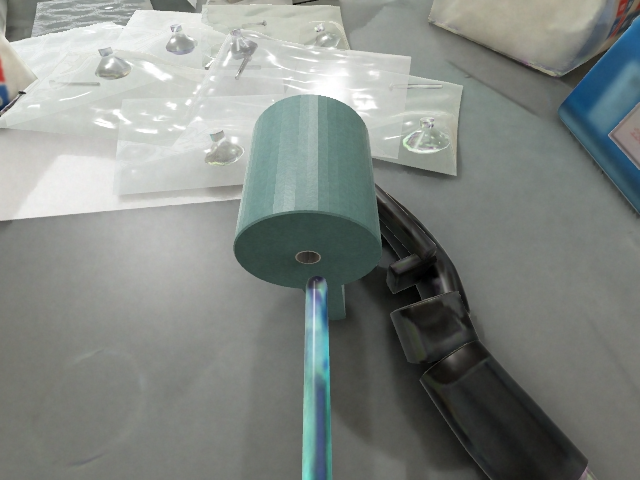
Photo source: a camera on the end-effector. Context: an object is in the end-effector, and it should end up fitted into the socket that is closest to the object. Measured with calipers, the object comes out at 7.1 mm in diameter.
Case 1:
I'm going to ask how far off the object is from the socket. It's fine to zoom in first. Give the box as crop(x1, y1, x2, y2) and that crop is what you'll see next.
crop(230, 210, 400, 380)
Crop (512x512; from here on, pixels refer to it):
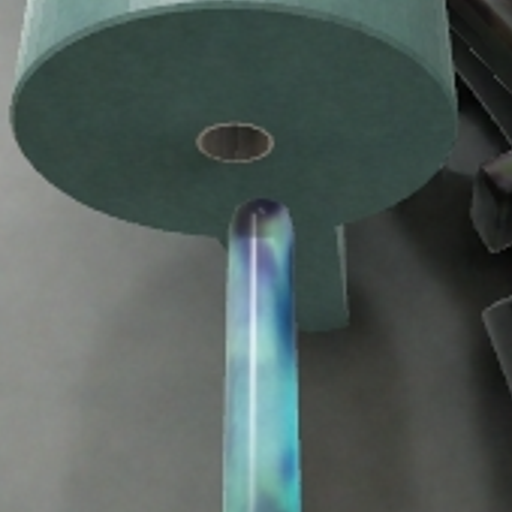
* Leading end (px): [260, 211]
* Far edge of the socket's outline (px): [235, 160]
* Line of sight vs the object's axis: 58°
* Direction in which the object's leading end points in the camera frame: [-0.01, -0.78, 0.63]
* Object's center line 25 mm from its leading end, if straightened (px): [258, 436]
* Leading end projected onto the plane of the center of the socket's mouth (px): [261, 141]
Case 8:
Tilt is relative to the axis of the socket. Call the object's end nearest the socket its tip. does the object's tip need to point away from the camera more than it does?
no
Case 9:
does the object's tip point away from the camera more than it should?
yes
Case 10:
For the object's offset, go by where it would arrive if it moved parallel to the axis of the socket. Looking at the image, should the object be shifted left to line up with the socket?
Yes
